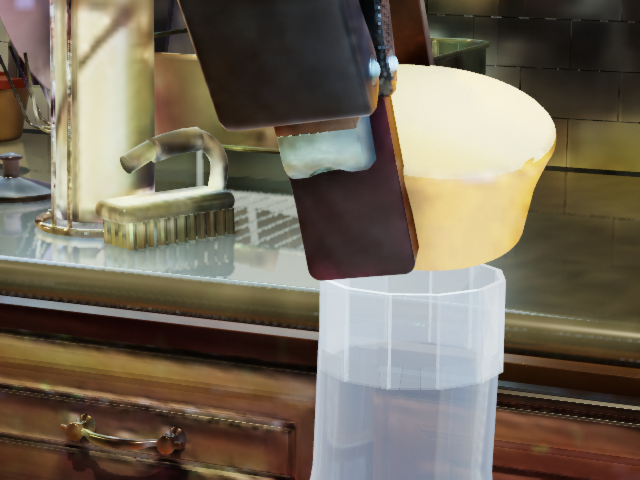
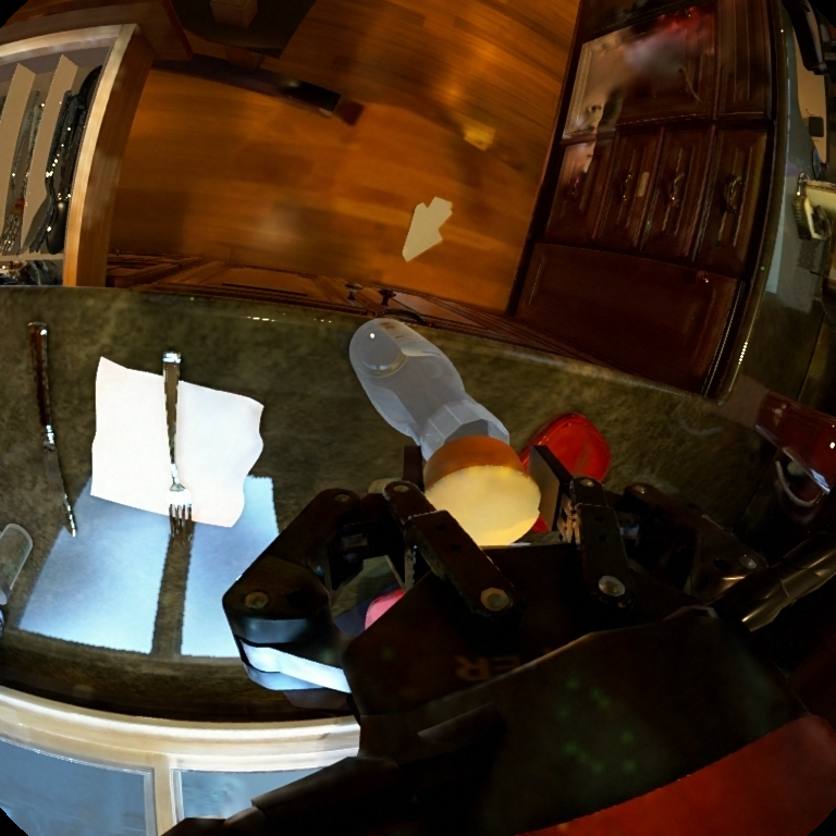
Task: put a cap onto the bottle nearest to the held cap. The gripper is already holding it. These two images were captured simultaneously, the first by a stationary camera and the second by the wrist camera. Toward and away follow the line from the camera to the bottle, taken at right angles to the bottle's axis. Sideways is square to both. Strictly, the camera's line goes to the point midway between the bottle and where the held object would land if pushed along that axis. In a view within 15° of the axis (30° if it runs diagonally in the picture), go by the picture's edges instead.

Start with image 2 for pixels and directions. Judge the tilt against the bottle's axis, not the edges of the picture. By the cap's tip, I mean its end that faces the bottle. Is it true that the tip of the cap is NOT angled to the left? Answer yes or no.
yes

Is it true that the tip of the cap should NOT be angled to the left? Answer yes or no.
no

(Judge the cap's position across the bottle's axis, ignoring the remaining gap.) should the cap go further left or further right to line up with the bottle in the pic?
further right

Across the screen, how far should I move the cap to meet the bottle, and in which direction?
7.2 mm to the right
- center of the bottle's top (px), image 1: [410, 273]
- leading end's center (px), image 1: [416, 216]
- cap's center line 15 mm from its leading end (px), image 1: [423, 153]
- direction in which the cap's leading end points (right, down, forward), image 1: [-0.06, 0.86, 0.50]
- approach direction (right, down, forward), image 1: [-0.01, 0.98, 0.20]
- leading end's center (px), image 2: [472, 476]
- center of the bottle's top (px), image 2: [474, 454]
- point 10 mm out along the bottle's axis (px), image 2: [483, 464]
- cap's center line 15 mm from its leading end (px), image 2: [477, 499]
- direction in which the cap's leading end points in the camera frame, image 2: [-0.02, -0.53, 0.85]
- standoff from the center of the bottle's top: 1.42 cm
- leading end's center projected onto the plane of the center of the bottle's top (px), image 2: [459, 460]
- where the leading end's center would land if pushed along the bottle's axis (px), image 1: [415, 281]

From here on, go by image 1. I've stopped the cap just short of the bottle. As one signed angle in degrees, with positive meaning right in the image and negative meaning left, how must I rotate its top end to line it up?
-4.1°

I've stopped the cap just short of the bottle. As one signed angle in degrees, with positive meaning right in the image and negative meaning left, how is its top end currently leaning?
4.1°
